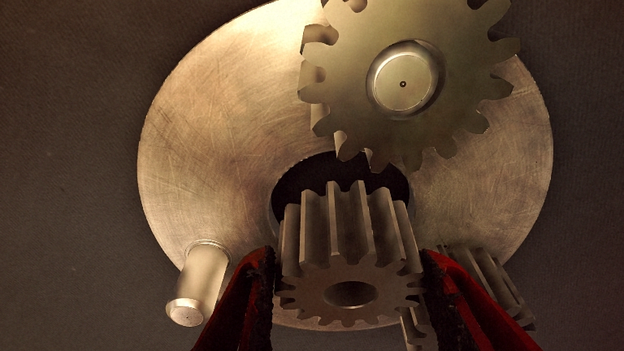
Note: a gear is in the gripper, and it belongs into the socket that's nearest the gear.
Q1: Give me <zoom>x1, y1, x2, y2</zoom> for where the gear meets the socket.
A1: <zoom>210, 90, 470, 350</zoom>
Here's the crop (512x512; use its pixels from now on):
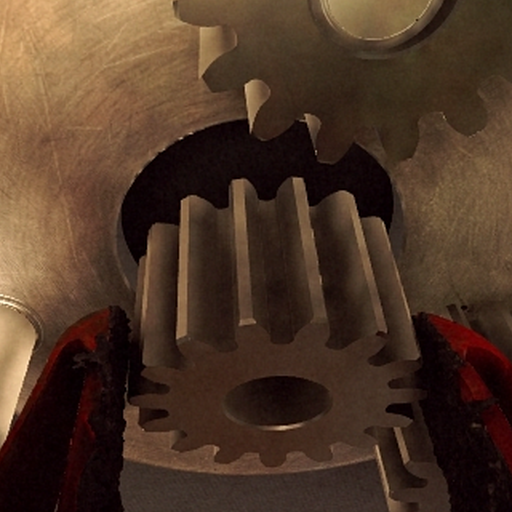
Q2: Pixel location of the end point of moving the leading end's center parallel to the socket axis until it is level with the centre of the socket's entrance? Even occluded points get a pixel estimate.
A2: (262, 247)
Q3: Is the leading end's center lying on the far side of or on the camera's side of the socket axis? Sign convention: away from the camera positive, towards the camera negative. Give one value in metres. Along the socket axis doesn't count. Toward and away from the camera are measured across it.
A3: 0.000
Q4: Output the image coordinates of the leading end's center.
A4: (264, 264)
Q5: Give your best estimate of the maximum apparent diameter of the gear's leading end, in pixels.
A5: 252 px
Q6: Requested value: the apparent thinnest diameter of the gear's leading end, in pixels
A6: 158 px
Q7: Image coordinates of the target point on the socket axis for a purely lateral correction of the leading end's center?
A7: (261, 263)
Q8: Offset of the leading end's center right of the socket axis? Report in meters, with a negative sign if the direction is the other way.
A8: 0.000
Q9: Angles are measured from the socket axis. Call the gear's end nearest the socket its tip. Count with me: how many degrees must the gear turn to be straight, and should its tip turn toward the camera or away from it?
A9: 10 degrees, away from the camera.
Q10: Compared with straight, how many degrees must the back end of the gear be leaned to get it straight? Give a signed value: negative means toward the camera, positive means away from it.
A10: -10°
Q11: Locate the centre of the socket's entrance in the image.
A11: (259, 246)
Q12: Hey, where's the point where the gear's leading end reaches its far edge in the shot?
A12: (272, 334)
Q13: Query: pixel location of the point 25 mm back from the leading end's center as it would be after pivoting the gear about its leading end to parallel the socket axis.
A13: (278, 384)
